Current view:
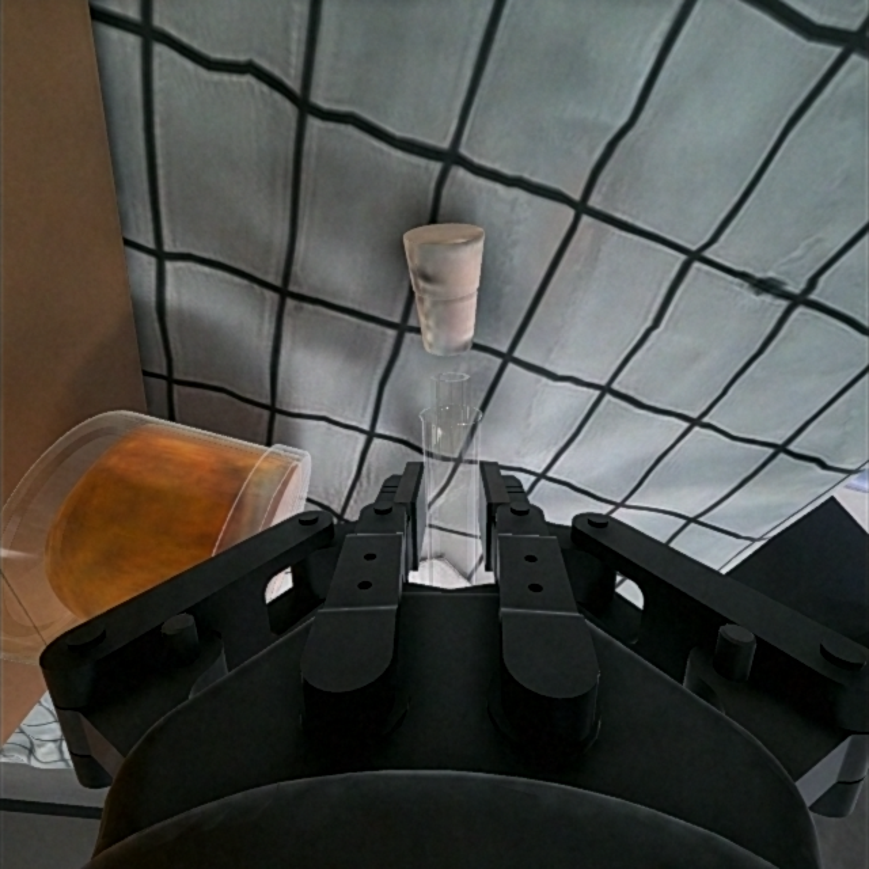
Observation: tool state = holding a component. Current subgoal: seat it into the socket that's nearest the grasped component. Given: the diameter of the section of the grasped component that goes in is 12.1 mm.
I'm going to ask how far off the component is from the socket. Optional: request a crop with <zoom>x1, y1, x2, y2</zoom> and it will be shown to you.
<zoom>300, 280, 520, 500</zoom>
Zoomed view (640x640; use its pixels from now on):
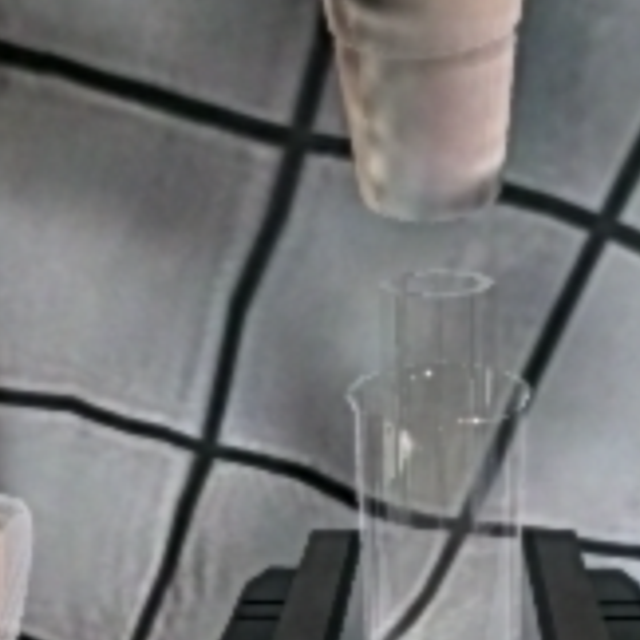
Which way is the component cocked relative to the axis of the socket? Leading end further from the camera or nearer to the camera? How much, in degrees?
17 degrees further
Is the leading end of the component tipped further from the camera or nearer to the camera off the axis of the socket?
Further
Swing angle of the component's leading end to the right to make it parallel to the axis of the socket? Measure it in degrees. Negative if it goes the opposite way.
-1
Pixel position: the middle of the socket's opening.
[430, 190]
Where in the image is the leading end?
[436, 283]
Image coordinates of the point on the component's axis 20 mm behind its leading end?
[439, 452]
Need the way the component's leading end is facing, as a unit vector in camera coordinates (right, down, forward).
[-0.03, -0.93, -0.36]
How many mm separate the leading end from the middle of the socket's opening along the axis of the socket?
11.3 mm
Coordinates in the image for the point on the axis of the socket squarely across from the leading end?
[434, 283]
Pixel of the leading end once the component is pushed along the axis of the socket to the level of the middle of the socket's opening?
[433, 189]
